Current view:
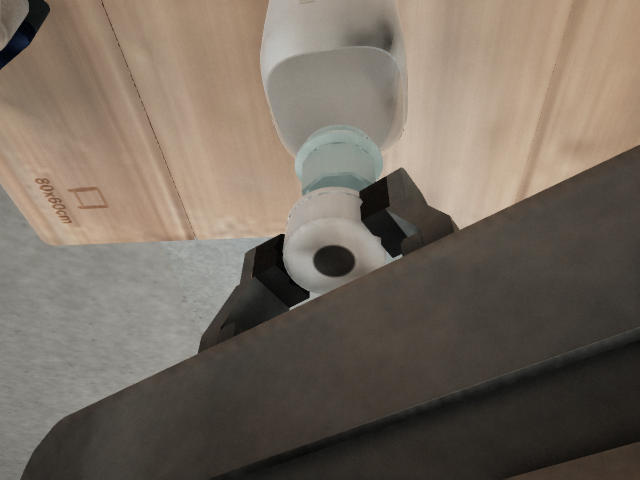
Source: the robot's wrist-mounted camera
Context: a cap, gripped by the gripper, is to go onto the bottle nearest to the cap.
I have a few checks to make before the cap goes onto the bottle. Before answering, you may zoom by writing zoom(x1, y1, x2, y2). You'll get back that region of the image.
zoom(250, 130, 440, 320)
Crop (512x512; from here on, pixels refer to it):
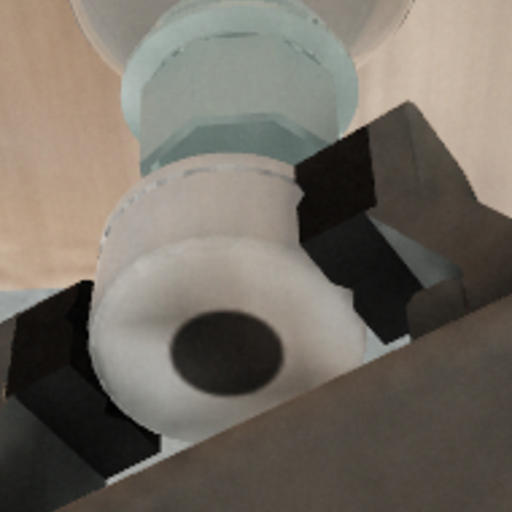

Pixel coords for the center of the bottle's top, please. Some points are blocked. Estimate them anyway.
(242, 186)

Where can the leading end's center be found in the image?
(230, 259)

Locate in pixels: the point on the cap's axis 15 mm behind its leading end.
(227, 340)

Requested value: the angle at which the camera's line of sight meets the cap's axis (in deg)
38°

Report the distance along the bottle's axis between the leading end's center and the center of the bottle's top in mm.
10 mm

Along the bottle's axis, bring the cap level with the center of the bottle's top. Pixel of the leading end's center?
(229, 201)

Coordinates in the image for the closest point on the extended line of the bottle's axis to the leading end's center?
(244, 244)

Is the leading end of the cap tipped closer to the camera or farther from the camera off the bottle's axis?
Farther

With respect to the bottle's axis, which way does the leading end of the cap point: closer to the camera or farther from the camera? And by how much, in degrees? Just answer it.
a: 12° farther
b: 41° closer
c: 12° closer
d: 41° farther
a

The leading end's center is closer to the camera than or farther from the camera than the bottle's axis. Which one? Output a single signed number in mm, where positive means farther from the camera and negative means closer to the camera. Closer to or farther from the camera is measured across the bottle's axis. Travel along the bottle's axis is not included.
3

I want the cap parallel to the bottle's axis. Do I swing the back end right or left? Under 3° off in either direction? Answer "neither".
neither

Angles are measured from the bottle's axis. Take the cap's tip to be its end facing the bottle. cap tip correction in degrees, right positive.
-2
